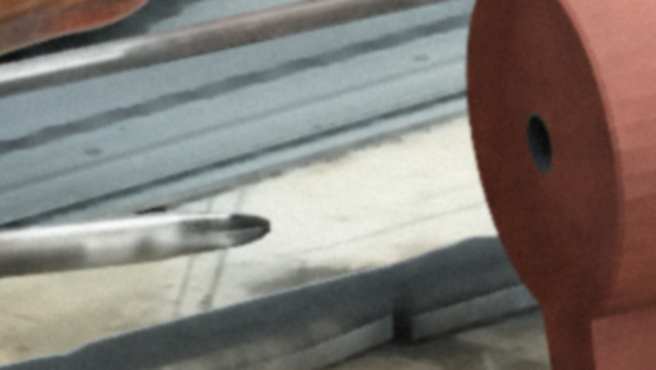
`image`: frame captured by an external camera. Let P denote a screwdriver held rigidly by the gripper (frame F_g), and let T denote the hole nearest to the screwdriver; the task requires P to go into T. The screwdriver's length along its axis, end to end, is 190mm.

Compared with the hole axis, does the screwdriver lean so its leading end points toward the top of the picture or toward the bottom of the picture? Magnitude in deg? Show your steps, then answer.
Leading end at x=270, y=225
20 mm back along its center line: x=93, y=243
If it were straight, that would be at x=95, y=261
The difference has a component of 18.1 px toward the top of the picture
At about 9.49 px/mm, that's 18.1 / 9.49 = 1.9 mm
Its tail end leans asin(1.9 / 20) = 5° that way, so its leading end points toward the bottom of the picture
Answer: 5 deg down
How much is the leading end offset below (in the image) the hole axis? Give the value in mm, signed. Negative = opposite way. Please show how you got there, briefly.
Leading end at x=270, y=225, hole at x=539, y=143
Gap along the axis ≈ 33.0 mm
Pushed straight in, it lands at x=549, y=168
Its miss has a component of 26.4 px toward the bottom of the picture
Scale that way ≈ 9.13 px/mm
Offset = 26.4 / 9.13 = 2.9 mm
Answer: 2.9
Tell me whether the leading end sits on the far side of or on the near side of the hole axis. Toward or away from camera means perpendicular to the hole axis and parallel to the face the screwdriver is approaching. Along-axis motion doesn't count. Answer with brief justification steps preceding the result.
Leading end at x=270, y=225, hole at x=539, y=143
Gap along the axis ≈ 33.0 mm
Pushed straight in, it lands at x=549, y=168
Its miss has a component of 4.6 px to the near side
Scale that way ≈ 3.46 px/mm
Offset = 4.6 / 3.46 = 1.3 mm
Answer: near side
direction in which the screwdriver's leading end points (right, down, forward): [0.92, -0.08, 0.40]
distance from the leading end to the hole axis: 3.2 mm
